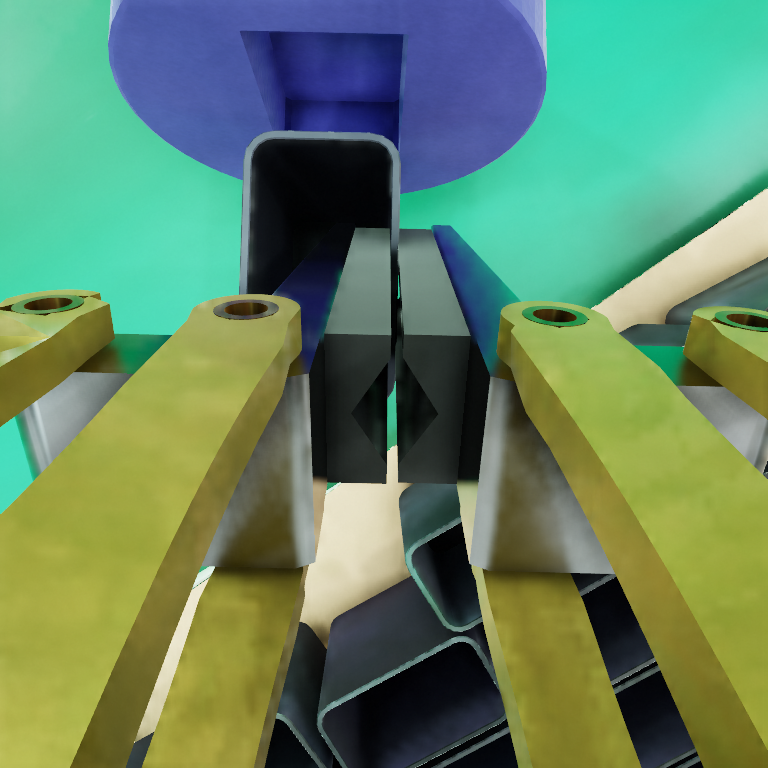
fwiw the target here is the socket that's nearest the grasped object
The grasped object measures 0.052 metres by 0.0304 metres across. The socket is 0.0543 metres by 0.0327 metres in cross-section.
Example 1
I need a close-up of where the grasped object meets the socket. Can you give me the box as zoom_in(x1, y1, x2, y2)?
zoom_in(180, 0, 560, 380)
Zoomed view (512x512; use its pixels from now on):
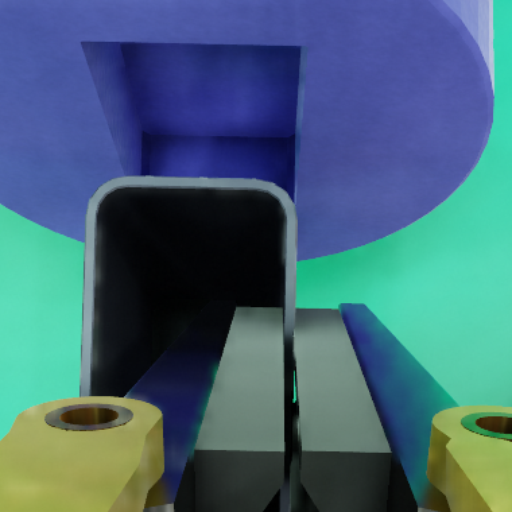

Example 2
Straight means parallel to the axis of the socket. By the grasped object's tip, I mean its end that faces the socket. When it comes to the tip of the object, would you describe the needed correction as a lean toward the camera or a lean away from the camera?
Away

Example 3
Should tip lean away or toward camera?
away

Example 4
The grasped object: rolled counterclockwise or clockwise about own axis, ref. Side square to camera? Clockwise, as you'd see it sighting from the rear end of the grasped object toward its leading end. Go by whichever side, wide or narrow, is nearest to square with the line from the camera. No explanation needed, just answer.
counterclockwise

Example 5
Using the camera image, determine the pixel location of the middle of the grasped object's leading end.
(207, 245)

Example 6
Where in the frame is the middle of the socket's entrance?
(208, 151)

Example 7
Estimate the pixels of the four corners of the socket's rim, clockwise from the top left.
(79, 41), (308, 46), (293, 226), (140, 222)

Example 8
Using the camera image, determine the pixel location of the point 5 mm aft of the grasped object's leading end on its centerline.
(206, 273)

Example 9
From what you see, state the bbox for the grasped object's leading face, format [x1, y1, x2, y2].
[101, 173, 283, 295]

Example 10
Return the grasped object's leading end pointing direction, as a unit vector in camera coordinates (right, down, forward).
[0.02, -1.00, 0.03]

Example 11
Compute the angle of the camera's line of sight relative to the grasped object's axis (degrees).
69°

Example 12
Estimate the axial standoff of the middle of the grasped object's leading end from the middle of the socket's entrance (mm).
17 mm

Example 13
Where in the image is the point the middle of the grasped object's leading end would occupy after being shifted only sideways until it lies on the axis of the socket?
(205, 244)

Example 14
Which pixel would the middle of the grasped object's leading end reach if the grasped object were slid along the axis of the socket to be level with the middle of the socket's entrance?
(209, 153)

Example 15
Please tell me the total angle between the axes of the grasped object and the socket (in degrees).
4°
